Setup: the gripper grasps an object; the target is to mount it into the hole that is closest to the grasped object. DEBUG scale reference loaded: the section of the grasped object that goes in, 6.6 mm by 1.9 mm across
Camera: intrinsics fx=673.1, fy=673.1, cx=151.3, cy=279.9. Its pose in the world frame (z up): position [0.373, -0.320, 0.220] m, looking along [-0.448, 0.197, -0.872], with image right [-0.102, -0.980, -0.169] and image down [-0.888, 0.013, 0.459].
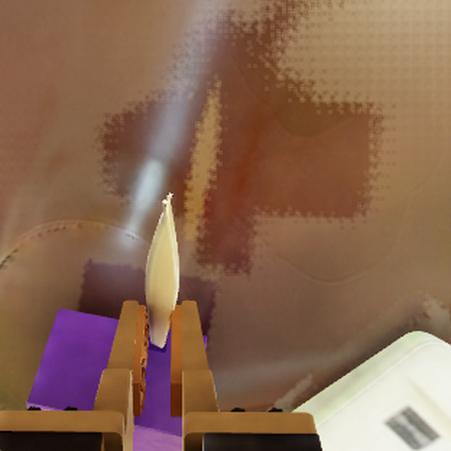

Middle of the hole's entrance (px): (153, 344)
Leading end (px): (157, 343)
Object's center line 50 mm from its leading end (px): (164, 247)
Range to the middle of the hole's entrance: 23.3 cm
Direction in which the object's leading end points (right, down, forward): [-0.03, 0.57, 0.82]
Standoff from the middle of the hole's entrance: 16.5 mm
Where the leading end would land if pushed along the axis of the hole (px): (157, 366)
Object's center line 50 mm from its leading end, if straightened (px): (159, 252)
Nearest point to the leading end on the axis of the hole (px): (153, 320)
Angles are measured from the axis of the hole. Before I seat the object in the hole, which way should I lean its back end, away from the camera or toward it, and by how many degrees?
Toward the camera, by 1.8 degrees.
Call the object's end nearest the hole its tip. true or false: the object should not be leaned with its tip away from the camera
false
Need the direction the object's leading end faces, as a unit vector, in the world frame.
[-0.87, 0.20, -0.45]
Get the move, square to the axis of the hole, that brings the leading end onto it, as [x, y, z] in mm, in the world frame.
[4.3, 2.0, -7.1]
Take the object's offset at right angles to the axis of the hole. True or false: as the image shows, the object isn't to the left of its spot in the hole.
True
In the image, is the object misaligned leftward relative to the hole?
No
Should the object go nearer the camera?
No
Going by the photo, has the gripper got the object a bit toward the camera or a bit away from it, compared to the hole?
A bit toward the camera, 8.4 mm.
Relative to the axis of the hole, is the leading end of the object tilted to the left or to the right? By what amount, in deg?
Left, 1.5 degrees
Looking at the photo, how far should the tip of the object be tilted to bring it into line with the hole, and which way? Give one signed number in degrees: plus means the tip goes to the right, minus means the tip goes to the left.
1.5°
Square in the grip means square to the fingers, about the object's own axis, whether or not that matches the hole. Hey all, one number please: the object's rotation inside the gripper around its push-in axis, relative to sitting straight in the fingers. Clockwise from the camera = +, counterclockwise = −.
26.9°
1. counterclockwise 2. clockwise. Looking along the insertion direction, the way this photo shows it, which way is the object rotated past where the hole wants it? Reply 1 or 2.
2
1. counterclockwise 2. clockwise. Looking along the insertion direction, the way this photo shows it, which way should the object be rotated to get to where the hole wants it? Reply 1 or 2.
1
